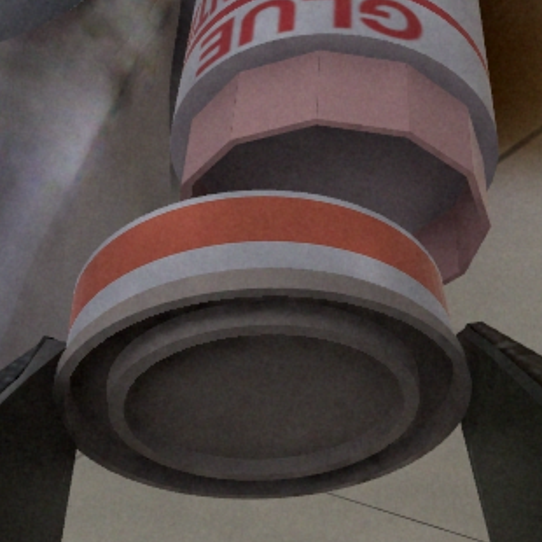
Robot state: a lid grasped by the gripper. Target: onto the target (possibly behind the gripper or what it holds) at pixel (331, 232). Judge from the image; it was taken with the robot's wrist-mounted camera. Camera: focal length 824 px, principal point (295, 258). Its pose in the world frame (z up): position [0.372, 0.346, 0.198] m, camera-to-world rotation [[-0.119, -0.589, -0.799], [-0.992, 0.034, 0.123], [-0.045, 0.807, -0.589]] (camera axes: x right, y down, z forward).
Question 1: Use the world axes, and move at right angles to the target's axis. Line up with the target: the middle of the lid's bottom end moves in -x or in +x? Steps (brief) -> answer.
Move right ≈ 12.3 mm, along [-0.15, -0.99, 0.00]
Move away from the camera ≈ -2.9 mm, along [-0.99, 0.15, 0.00]
x: 12.3 × -0.15 + -2.9 × -0.99 = 1.0 mm
Answer: +x
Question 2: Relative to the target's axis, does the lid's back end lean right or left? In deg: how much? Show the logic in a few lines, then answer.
Leading end at (261, 318)
20 mm back along its center line: (266, 413)
If it were straight, that would be at (253, 417)
The difference has a component of 12.2 px right
At about 5.84 px/mm, that's 12.2 / 5.84 = 2.1 mm
Its back end leans asin(2.1 / 20) = 6° that way, so its leading end points left
Answer: 6° right
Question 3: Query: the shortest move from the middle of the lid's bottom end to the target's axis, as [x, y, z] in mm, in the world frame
[1.0, -12.6, 0.0]
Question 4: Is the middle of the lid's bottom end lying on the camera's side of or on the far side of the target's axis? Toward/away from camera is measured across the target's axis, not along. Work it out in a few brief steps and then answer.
Leading end at (261, 318), target at (331, 232)
Gap along the axis ≈ 18.8 mm
Pushed straight on, it lands at (268, 238)
Its miss has a component of 8.9 px away from the camera
Scale that way ≈ 3.09 px/mm
Offset = 8.9 / 3.09 = 2.9 mm
Answer: Far side
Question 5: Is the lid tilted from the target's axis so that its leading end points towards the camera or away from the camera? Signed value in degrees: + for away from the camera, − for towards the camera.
4
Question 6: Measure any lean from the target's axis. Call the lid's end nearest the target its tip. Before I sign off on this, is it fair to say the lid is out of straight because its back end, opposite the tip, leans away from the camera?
No
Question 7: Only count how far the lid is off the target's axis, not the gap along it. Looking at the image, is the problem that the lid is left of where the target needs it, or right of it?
It's left of it.
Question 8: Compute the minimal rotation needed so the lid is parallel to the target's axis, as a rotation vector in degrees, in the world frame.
[-6, -3, 0]
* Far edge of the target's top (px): (322, 315)
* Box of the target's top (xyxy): [177, 121, 488, 314]
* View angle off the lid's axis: 54°
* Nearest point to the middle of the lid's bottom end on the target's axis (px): (329, 313)
